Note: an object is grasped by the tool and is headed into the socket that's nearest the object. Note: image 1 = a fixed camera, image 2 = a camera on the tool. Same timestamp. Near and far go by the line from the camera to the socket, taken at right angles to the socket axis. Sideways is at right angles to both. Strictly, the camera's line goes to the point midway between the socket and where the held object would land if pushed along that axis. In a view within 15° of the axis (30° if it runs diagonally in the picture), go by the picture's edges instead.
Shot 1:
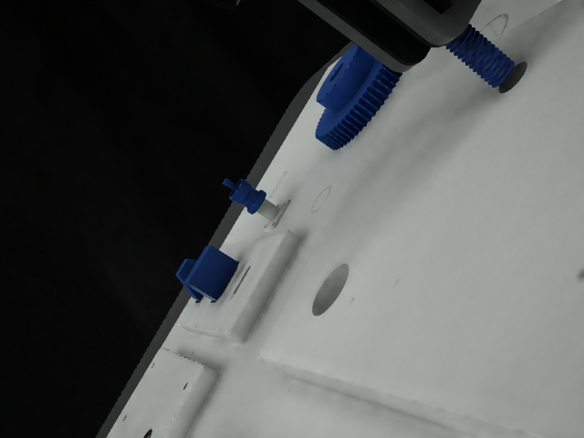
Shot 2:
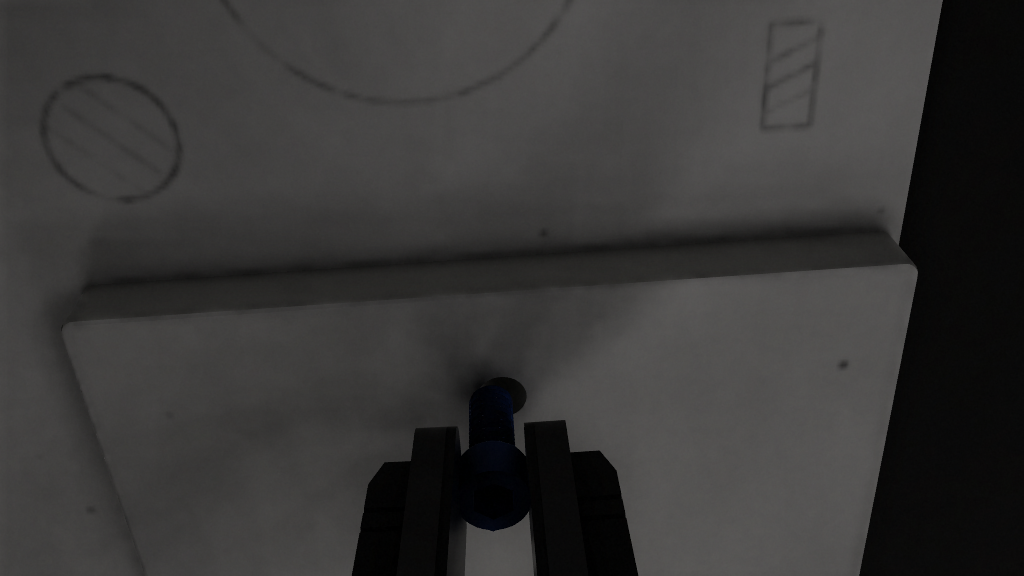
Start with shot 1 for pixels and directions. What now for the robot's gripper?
Tilt the object's tail end 2° to the near side, pivoting on its leading end. Move the object 0.9 mm toward the top of the picture and 2.0 mm to the near side. Then push it straight in.

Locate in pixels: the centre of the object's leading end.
(503, 74)

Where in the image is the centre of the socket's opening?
(512, 77)

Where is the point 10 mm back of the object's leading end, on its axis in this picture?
(473, 49)

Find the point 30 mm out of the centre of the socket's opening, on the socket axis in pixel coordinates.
(417, 1)

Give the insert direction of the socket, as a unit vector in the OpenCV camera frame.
[0.81, 0.54, 0.23]

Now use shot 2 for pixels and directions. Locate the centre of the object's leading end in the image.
(490, 401)

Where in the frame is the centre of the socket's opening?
(501, 397)

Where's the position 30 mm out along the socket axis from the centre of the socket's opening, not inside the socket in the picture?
(510, 511)

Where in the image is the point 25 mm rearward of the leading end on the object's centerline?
(493, 489)

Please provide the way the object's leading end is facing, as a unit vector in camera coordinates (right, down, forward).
[-0.04, -0.47, 0.88]

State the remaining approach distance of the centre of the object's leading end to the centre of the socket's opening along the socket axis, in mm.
1.5 mm

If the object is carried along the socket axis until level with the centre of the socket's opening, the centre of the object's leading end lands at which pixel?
(490, 396)

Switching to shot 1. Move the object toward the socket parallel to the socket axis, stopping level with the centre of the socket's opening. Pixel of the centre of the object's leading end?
(507, 78)

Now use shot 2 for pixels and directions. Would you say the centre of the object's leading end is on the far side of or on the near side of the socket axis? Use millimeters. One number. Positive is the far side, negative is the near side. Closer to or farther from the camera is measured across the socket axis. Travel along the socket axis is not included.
-0.4

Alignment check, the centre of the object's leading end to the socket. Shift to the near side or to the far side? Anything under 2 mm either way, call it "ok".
ok

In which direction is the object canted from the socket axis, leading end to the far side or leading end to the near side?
far side

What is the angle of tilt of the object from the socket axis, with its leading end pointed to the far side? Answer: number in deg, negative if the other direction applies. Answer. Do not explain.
+3
